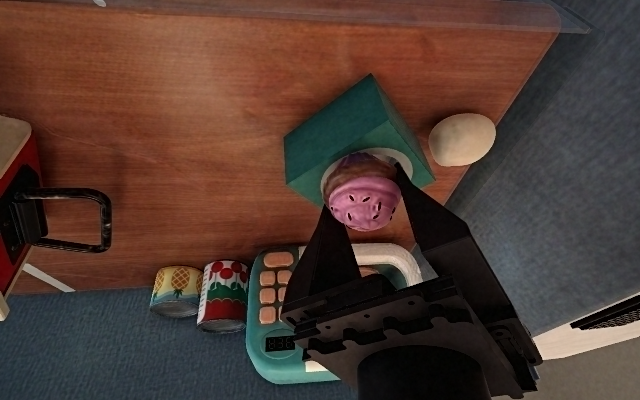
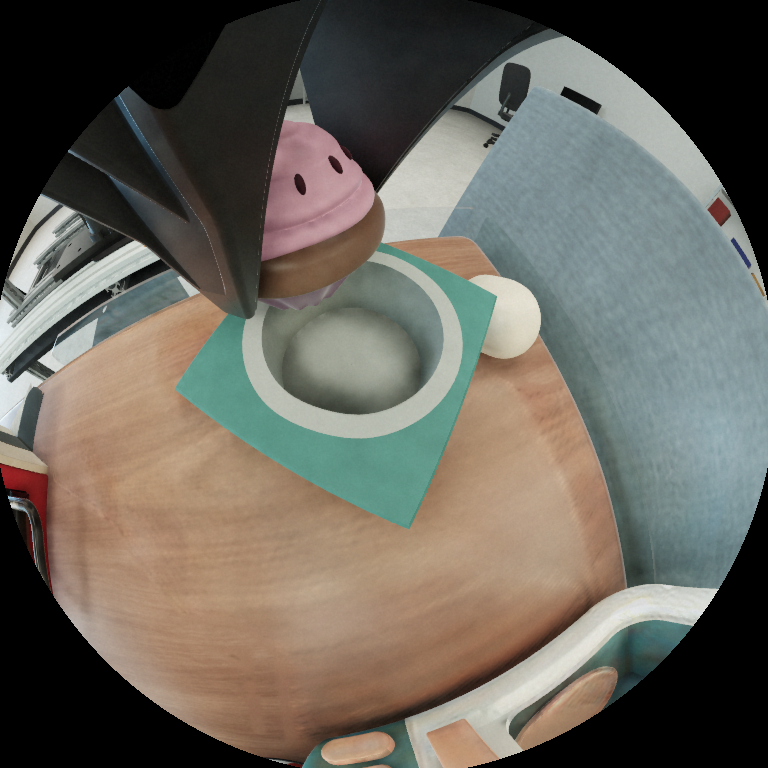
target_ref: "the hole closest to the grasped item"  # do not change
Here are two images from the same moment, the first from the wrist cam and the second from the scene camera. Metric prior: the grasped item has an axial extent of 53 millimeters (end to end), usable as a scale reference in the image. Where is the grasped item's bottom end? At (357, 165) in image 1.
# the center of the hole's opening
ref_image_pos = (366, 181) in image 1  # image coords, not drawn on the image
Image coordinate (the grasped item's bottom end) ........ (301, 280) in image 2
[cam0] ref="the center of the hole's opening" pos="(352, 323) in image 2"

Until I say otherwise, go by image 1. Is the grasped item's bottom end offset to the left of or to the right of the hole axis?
left

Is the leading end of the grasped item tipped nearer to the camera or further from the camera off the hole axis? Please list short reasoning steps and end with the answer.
Leading end at (357, 165)
50 mm back along its center line: (369, 225)
If it were straight, that would be at (372, 226)
The difference has a component of 1.6 px nearer to the camera
At about 0.86 px/mm, that's 1.6 / 0.86 = 1.9 mm
Its tail end leans asin(1.9 / 50) = 2° that way, so its leading end points further from the camera
Answer: further

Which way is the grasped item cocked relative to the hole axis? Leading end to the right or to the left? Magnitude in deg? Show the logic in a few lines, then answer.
Leading end at (357, 165)
50 mm back along its center line: (369, 225)
If it were straight, that would be at (372, 226)
The difference has a component of 2.6 px to the left
At about 1.7 px/mm, that's 2.6 / 1.7 = 1.5 mm
Its tail end leans asin(1.5 / 50) = 2° that way, so its leading end points to the right
Answer: right, 2 degrees

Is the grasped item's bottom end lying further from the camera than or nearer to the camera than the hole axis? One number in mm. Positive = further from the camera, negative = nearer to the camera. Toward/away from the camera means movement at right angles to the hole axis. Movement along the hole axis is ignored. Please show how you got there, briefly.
Image 1: leading end at (357, 165), hole at (366, 181)
Image 2: leading end at (301, 280), hole at (352, 323)
Let g be the gap along the axis, d the offset away from image 1's camera, and s the offset to the right in image 1
s ≈ -3.5 mm
In image 1 it looks -12.5 mm out along the axis: 0.78 g + 0.63 d + 0.01 s = -12.5
In image 2 it looks 14.4 mm out along the axis: 0.56 g - 0.63 d + 0.54 s = 14.4
Solving: g = 2.9 mm, d = -23.3 mm
Answer: -23.3
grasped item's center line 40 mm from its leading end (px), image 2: (278, 170)
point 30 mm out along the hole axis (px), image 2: (356, 248)
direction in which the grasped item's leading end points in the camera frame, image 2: [-0.07, 0.37, 0.93]
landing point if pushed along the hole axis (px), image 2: (302, 285)
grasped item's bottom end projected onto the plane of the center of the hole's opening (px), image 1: (356, 162)

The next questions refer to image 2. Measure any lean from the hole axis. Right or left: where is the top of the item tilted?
left

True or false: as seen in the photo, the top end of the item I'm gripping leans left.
True
